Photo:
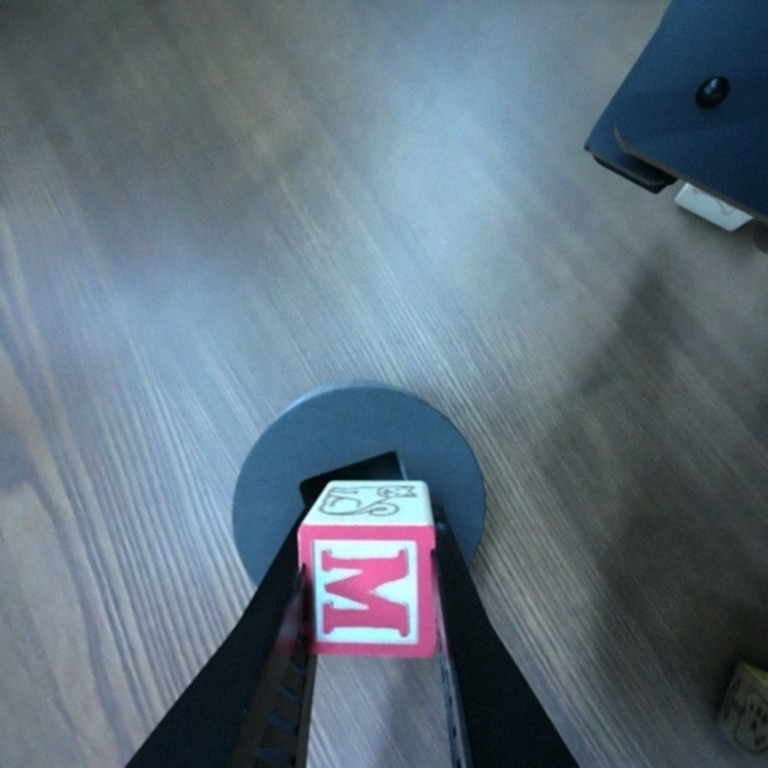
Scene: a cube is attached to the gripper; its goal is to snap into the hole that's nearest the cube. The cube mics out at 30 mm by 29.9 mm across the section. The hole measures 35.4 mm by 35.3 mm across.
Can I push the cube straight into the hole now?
No. Tilt the cube's tail end 9.6° right and 3.2° to the far side, pivoting on its leading end. Roll it 15.8° counterclockwise, as seen from its tail end. Move the cube 3.6 mm left. Then push it straight in.

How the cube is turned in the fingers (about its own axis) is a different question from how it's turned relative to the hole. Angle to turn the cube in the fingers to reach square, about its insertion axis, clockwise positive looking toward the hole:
-1.6°

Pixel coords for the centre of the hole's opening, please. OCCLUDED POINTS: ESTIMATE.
(363, 513)

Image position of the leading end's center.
(378, 530)

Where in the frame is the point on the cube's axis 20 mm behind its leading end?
(371, 565)

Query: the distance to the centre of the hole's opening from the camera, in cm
13.7 cm

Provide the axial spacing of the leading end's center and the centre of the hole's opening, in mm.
16.7 mm

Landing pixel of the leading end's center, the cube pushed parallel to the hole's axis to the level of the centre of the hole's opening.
(373, 507)

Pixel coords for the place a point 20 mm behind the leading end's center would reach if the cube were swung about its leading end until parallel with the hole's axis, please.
(385, 567)
